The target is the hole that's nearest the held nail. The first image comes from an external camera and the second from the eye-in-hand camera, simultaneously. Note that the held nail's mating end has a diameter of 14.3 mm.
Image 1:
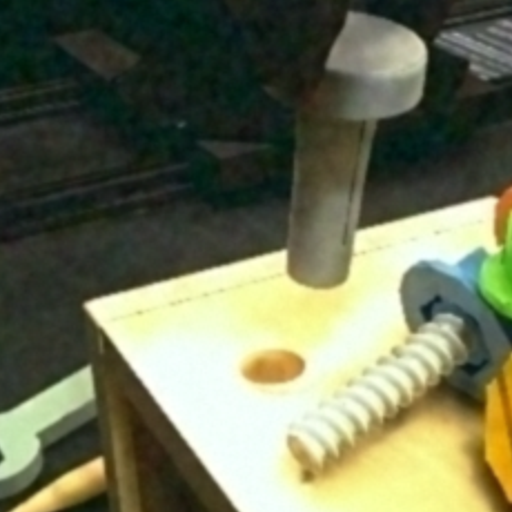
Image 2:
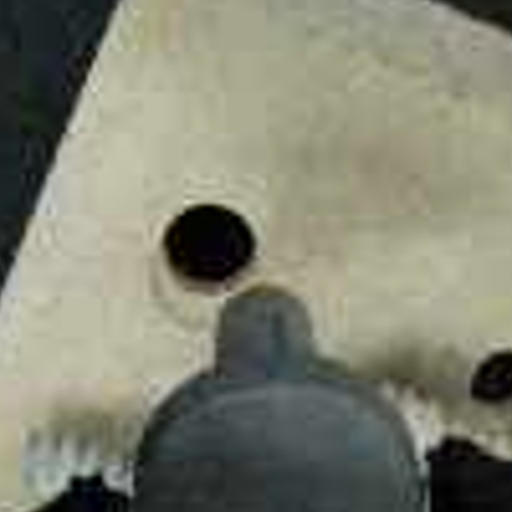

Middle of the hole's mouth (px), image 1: (272,366)
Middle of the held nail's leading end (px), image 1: (317,272)
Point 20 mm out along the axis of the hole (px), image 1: (268,289)
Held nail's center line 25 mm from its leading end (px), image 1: (329,172)
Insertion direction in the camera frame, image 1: [0.06, 0.89, 0.45]
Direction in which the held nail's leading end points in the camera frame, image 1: [-0.07, 0.84, 0.54]
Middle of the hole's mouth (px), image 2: (208,250)
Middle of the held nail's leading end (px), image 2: (263,327)
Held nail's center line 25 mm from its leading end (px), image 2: (270,403)
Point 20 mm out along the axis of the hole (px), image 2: (206,275)
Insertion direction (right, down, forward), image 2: [0.03, -0.15, 0.99]
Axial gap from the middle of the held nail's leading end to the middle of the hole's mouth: 0.0230 m
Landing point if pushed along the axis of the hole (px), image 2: (260,294)
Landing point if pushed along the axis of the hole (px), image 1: (320,360)

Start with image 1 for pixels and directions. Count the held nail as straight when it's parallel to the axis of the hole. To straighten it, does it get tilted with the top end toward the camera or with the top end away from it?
Top away

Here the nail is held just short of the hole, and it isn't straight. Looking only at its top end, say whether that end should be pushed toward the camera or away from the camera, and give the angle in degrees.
Away from the camera, 6°

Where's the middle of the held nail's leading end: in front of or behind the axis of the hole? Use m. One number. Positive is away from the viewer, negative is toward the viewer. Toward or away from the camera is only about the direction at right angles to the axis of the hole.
0.0015

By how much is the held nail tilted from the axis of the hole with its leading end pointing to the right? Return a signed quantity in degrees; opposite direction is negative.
-7

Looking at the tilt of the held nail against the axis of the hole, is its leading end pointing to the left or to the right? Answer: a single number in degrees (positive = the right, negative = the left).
-7
